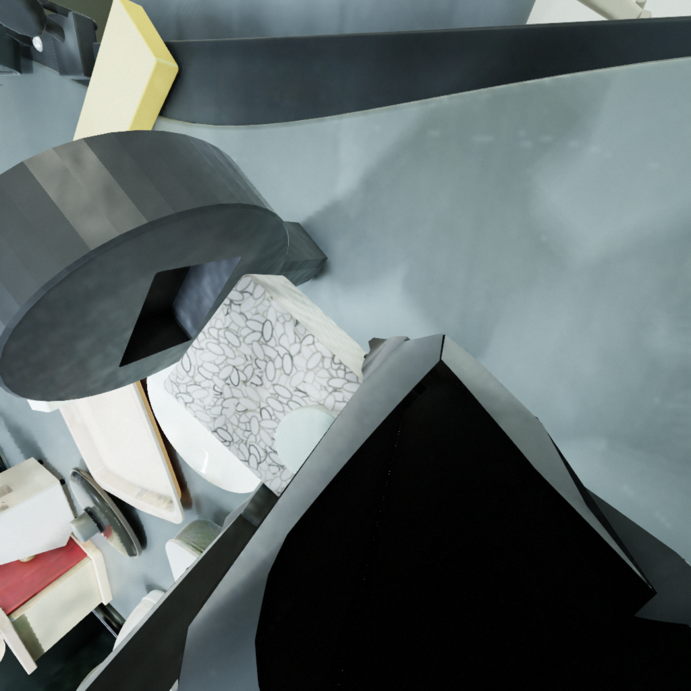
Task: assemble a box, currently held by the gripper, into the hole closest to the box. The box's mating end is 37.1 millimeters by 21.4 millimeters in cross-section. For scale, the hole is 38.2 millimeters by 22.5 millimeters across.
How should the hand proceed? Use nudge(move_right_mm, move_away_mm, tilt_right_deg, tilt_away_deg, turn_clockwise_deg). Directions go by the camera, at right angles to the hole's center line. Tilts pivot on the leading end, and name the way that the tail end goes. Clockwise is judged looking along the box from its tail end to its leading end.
nudge(-7.1, -1.8, -8, 1, -22)
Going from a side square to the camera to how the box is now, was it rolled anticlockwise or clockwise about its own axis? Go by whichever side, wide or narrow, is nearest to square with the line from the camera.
Anticlockwise
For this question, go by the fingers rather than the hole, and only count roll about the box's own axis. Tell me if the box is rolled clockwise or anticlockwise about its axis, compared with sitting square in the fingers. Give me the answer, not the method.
Clockwise
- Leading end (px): (224, 326)
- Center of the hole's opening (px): (178, 313)
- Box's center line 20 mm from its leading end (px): (279, 377)
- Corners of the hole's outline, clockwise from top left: (155, 272), (241, 256), (191, 339), (118, 368)
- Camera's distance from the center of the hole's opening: 9.7 cm
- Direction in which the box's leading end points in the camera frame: [-0.73, -0.68, 0.03]
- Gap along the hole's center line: 8.8 mm
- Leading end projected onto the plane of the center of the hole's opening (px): (204, 300)
